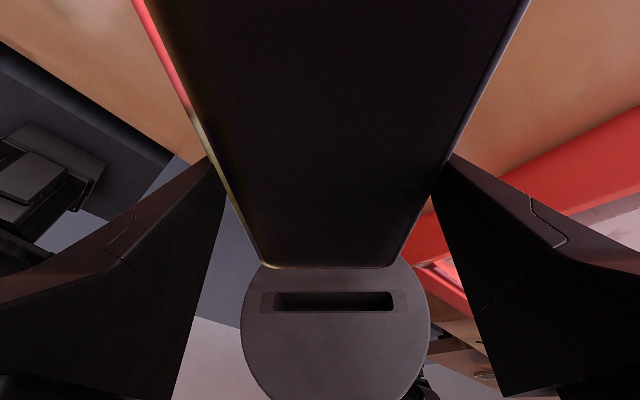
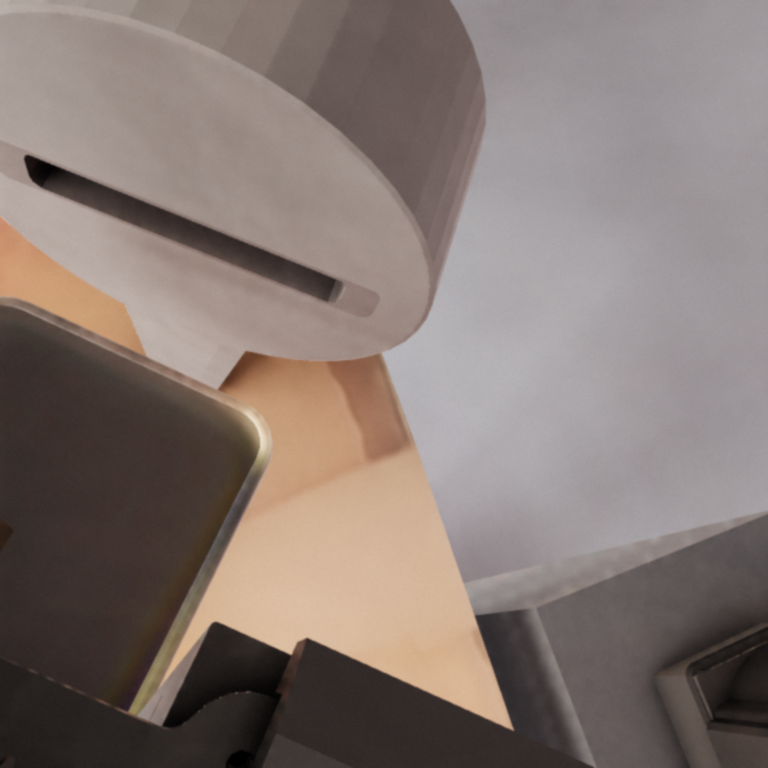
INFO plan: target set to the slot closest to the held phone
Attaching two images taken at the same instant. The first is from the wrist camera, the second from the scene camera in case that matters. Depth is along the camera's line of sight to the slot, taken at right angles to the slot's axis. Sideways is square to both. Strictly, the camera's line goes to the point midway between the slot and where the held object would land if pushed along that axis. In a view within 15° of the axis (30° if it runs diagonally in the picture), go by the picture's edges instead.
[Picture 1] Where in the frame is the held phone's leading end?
[327, 262]
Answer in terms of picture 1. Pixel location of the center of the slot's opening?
[331, 301]
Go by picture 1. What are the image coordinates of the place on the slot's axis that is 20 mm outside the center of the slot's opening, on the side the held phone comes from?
[329, 288]
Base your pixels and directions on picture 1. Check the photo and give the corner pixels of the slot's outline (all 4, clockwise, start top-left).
[274, 292], [391, 291], [394, 310], [271, 311]
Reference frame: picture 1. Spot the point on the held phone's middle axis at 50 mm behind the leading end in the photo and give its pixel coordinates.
[327, 217]
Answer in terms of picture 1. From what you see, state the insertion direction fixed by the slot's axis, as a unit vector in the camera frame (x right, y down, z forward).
[0.11, 0.70, 0.71]
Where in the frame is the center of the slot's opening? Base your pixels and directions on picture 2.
[188, 233]
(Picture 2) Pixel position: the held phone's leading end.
[138, 359]
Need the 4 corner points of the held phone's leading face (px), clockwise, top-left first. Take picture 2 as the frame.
[7, 288], [265, 408], [260, 425], [14, 311]
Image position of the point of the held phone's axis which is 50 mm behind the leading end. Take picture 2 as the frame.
[19, 542]
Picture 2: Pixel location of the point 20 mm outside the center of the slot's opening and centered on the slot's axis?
[156, 300]
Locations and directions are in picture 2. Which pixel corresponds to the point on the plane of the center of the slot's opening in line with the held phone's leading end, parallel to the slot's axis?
[188, 256]
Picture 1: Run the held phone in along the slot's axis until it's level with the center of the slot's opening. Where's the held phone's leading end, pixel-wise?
[331, 285]
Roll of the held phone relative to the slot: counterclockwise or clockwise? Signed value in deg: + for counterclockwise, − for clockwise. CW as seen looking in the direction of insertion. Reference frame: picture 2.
1
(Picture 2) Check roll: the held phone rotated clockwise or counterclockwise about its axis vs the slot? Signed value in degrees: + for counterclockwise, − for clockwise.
1
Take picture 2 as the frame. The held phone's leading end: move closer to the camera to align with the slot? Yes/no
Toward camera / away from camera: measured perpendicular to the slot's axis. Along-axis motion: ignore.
yes
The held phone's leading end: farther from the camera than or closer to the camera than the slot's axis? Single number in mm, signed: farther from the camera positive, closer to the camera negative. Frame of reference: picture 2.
11.3
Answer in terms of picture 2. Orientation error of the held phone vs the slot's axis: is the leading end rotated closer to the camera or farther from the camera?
farther
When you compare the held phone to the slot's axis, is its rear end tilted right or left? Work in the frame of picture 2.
left
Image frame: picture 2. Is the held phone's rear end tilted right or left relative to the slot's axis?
left
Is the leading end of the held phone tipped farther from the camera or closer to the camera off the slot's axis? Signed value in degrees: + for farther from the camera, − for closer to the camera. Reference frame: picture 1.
7
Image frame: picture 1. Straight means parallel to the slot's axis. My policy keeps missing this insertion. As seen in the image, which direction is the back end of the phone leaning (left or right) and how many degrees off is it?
Right, 4 degrees
